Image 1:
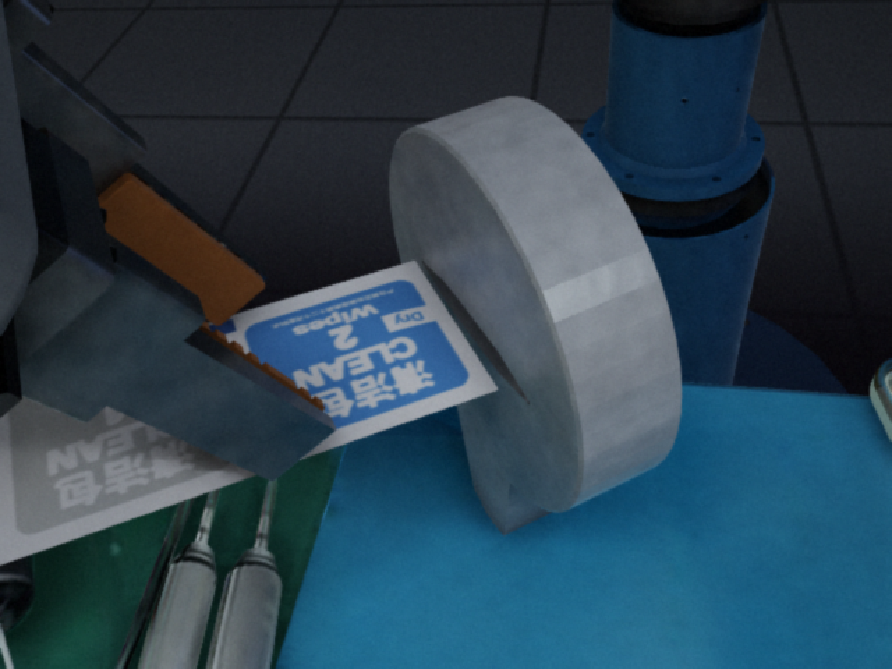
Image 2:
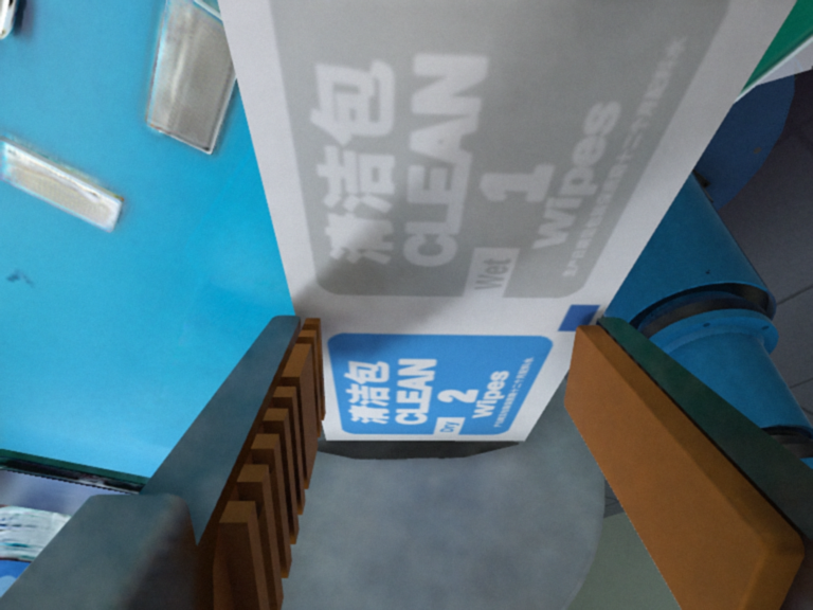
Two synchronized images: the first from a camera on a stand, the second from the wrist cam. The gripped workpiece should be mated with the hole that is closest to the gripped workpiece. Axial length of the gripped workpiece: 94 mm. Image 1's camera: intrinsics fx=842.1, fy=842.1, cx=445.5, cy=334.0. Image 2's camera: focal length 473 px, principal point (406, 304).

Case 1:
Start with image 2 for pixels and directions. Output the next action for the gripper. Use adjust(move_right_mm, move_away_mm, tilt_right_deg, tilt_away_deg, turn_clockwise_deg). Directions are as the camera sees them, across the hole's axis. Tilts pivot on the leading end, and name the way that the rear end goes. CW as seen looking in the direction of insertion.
adjust(-3.7, -0.1, -3, 3, 0)
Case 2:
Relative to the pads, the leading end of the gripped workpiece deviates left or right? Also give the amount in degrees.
left, 0.7 deg
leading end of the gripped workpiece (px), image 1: (453, 319)
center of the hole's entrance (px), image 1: (471, 326)
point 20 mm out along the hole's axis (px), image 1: (386, 361)
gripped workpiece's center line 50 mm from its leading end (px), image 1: (226, 393)
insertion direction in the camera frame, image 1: [0.89, -0.37, 0.26]
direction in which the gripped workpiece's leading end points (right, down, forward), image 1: [0.92, -0.30, 0.26]
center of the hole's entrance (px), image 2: (409, 444)
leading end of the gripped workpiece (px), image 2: (426, 440)
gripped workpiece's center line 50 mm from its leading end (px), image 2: (451, 304)
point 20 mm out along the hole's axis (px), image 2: (409, 401)
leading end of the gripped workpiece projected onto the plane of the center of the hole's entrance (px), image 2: (426, 444)
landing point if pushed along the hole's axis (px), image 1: (463, 315)
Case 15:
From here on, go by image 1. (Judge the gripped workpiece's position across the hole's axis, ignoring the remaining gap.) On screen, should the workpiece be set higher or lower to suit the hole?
lower
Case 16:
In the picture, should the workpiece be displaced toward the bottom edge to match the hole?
Yes
